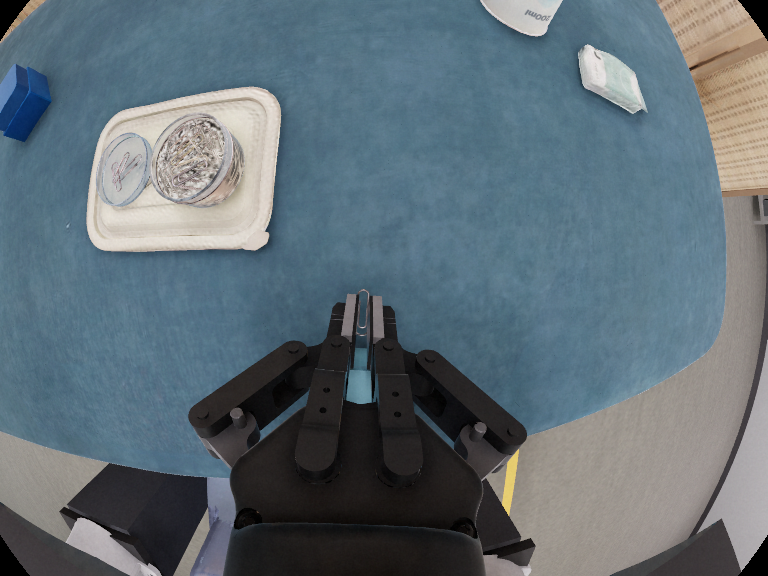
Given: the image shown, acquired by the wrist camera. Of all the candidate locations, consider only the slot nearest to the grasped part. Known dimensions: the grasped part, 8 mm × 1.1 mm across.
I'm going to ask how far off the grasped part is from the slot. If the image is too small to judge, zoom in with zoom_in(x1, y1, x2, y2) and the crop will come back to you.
zoom_in(290, 290, 420, 420)
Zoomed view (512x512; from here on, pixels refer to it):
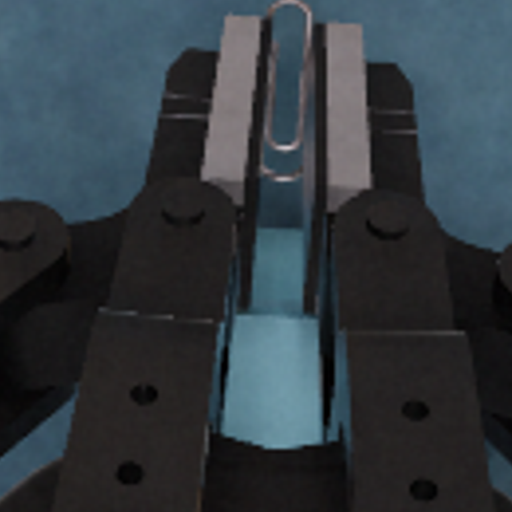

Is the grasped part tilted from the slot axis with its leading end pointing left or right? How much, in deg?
0 deg

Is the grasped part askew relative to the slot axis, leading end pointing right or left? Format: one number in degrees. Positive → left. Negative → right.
0

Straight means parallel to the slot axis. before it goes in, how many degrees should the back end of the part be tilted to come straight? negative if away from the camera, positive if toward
-6°

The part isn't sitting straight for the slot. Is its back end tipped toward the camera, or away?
Toward

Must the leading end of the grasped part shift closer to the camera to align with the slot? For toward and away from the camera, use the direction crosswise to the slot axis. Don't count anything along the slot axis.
yes

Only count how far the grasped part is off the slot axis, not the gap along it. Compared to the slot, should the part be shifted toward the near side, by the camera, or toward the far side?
Toward the near side, 4.5 mm.

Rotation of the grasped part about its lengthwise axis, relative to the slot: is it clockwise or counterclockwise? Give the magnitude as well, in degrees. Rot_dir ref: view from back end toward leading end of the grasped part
Can't tell exactly from this view: somewhere between 12 deg clockwise and 23 deg counterclockwise. A closer look or another angle would help.

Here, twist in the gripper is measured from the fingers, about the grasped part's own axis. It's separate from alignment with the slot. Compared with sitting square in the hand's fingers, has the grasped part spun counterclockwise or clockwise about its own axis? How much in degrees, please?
Hard to tell from this view: probably between 7 deg clockwise and 28 deg counterclockwise. A closer look or another angle would help.
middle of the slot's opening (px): (273, 304)
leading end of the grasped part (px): (281, 181)
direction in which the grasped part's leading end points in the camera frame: [-0.08, 0.98, 0.20]
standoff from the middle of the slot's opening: 18.0 mm
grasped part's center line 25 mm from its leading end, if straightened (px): (293, 16)
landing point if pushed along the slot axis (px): (273, 294)
